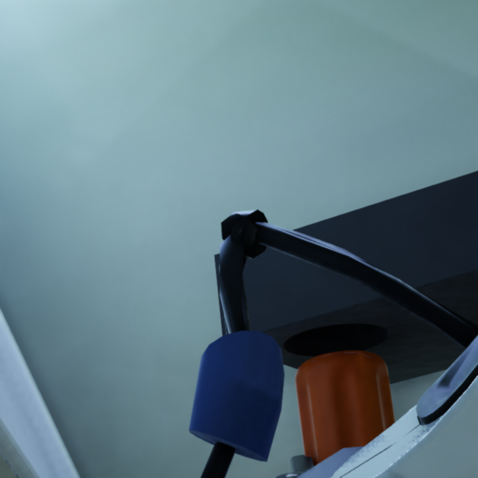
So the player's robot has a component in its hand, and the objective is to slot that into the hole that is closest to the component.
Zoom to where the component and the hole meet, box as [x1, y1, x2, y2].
[230, 288, 420, 478]
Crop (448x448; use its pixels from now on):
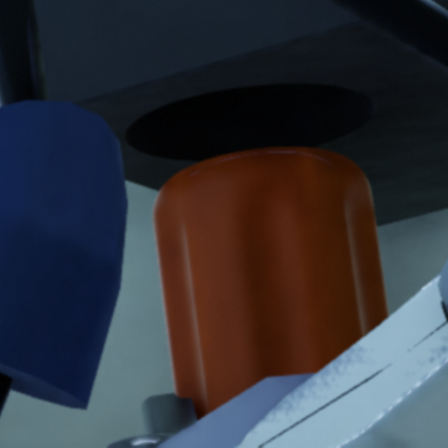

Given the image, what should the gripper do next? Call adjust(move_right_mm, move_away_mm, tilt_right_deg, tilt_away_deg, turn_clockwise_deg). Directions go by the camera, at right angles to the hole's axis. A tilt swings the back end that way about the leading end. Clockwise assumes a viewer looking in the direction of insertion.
adjust(-0.1, -0.5, -1, 0, 0)

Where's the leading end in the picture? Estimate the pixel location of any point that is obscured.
(257, 171)

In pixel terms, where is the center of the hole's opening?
(250, 123)

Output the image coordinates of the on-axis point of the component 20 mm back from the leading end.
(276, 311)

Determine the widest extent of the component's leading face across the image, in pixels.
198 px

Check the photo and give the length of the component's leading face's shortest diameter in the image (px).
55 px

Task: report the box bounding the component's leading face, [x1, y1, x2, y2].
[158, 140, 355, 201]

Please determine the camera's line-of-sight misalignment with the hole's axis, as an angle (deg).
73.5°

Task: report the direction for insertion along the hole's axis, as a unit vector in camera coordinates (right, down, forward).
[-0.10, -0.93, 0.35]

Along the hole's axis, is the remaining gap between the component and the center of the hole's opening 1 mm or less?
No

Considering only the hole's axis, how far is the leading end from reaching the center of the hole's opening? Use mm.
6.9 mm

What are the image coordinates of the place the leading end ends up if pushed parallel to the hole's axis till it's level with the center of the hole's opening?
(251, 124)
